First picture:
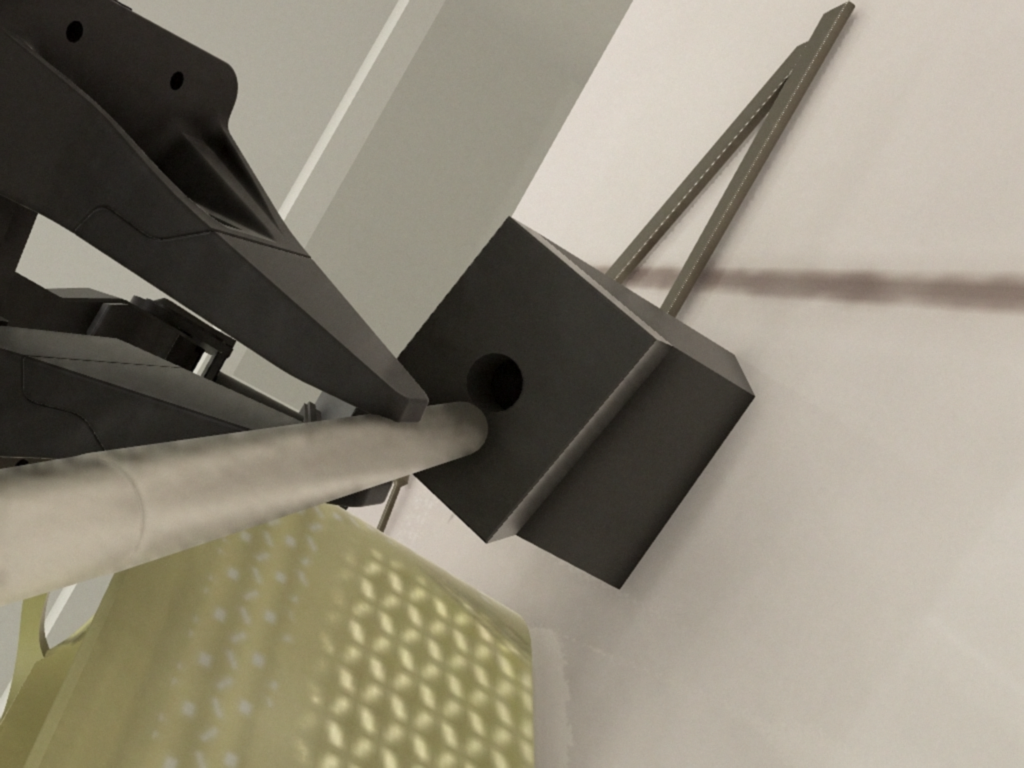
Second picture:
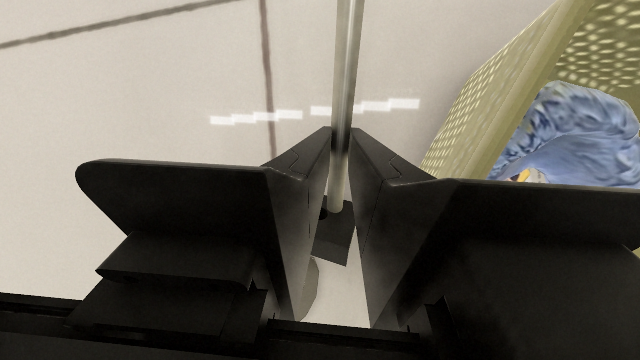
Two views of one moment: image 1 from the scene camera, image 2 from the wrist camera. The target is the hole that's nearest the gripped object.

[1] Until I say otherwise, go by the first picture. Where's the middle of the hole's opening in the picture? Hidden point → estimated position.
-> (494, 382)

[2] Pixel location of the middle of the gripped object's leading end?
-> (463, 428)

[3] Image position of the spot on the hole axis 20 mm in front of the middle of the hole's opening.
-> (455, 378)

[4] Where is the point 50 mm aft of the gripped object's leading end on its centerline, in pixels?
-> (369, 450)

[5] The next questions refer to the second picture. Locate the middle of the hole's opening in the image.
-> (319, 213)

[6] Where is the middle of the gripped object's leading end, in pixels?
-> (334, 208)

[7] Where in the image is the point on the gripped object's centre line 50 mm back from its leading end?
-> (341, 124)

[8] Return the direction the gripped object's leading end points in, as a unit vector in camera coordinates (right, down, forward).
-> [-0.02, 0.85, 0.53]

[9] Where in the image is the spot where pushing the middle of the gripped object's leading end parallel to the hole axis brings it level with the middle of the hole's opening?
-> (333, 214)

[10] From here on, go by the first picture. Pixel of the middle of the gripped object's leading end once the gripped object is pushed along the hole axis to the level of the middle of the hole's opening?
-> (473, 428)

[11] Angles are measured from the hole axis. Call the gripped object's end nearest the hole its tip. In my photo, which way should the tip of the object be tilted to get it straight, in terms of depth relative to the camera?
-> Toward the camera

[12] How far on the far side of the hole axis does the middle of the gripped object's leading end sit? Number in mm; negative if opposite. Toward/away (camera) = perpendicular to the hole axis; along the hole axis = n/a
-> 3.5

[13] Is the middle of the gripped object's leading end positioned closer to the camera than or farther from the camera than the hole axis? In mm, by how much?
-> farther, 3.5 mm

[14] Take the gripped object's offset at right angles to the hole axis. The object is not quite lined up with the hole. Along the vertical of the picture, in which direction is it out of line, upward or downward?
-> Downward

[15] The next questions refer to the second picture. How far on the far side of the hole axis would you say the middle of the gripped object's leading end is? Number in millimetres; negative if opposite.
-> -0.3

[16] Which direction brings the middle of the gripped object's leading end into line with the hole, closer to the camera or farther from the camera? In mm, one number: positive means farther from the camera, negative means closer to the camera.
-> 0.3
